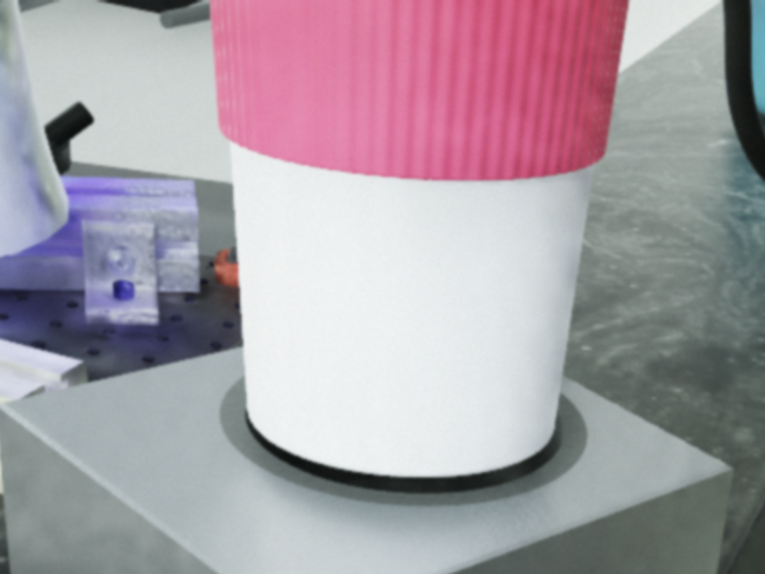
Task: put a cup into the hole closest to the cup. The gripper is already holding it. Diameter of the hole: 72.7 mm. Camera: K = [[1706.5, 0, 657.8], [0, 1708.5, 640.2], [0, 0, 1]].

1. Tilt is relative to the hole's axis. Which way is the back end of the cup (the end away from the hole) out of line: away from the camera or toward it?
Away from the camera
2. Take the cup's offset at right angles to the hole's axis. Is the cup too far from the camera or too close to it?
Too close to the camera, by 9 mm.
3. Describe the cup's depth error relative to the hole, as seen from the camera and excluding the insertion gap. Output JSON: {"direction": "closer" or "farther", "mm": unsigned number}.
{"direction": "closer", "mm": 9}
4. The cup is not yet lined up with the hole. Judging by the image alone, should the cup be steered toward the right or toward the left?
Toward the right
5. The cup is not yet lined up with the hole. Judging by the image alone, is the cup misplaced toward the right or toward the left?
Toward the left
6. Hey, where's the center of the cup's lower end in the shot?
(402, 420)
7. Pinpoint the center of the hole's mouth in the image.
(406, 418)
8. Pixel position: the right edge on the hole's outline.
(563, 429)
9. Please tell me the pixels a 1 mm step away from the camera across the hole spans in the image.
1.9
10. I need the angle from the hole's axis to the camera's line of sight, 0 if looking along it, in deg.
64 deg
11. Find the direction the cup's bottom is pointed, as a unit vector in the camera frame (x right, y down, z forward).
[-0.11, 0.88, 0.46]
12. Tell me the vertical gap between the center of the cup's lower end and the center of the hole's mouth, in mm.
4 mm
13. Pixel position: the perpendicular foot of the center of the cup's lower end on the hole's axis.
(407, 402)
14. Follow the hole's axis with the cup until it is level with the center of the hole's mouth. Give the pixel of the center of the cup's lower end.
(402, 436)
